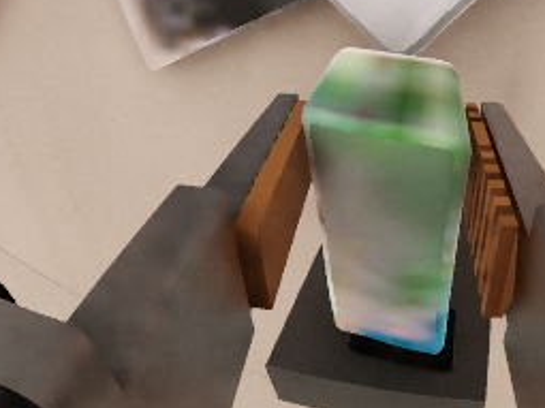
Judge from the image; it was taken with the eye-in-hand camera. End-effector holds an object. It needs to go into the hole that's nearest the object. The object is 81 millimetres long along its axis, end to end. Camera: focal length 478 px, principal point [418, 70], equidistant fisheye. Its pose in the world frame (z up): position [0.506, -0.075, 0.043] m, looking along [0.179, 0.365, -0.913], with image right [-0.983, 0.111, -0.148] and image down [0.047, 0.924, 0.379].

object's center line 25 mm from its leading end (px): [392, 267]
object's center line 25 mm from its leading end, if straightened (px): [393, 253]
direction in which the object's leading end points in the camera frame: [-0.03, 0.83, 0.55]
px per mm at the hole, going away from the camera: 2.6
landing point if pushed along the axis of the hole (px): [394, 334]
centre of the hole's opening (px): [405, 333]
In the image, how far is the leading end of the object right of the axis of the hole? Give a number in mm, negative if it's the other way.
-3.1
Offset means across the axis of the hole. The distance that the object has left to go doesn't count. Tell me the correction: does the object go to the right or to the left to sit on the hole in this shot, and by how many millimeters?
To the right, 3.1 millimeters
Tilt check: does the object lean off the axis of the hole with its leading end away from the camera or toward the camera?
away
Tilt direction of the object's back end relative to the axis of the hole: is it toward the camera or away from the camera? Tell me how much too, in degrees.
toward, 11 degrees
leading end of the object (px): [394, 313]
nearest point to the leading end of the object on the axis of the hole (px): [405, 312]
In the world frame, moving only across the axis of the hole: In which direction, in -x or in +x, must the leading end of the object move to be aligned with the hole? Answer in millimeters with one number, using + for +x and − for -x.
-3.0
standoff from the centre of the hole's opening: 10.9 mm
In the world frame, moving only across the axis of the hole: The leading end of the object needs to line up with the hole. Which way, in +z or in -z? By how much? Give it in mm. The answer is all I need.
-z, 0.9 mm
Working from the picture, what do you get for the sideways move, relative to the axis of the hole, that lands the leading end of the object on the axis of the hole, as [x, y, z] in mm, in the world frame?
[-3.0, 0.4, -0.9]
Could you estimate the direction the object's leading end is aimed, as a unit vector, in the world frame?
[0.16, 0.97, -0.18]
